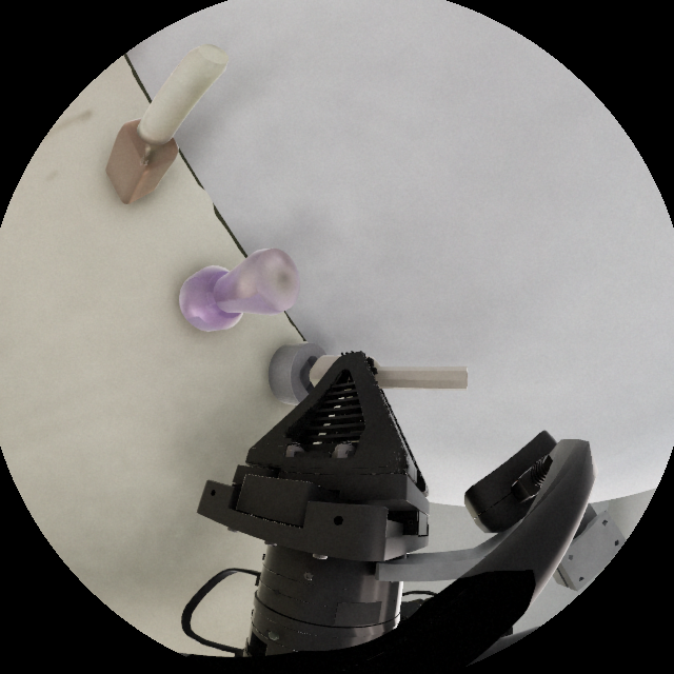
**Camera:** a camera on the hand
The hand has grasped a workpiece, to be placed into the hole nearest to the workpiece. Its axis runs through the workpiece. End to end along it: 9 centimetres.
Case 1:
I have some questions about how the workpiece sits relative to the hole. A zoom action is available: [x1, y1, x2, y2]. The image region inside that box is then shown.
[260, 270, 480, 490]
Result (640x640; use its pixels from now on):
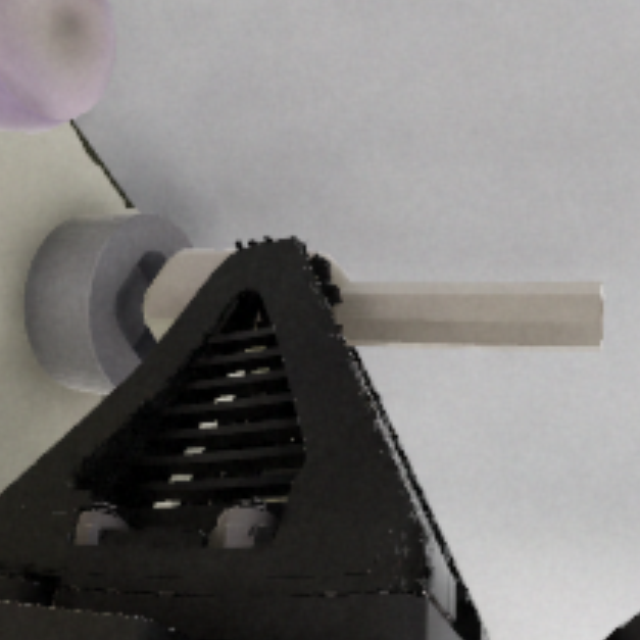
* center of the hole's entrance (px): [152, 307]
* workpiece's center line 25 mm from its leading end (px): [271, 311]
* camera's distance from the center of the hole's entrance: 16.7 cm
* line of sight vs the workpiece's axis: 52.8 degrees
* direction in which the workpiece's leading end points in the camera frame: [-0.84, 0.05, 0.55]
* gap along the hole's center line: 8.3 mm
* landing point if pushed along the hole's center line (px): [145, 304]
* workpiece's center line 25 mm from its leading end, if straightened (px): [272, 312]
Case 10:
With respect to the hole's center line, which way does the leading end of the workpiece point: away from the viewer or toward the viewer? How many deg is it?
0.8 degrees away
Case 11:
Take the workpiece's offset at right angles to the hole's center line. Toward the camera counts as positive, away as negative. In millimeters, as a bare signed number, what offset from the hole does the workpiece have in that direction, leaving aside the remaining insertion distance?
2.8
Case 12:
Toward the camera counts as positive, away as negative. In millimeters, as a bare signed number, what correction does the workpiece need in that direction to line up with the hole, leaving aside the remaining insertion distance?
-2.8
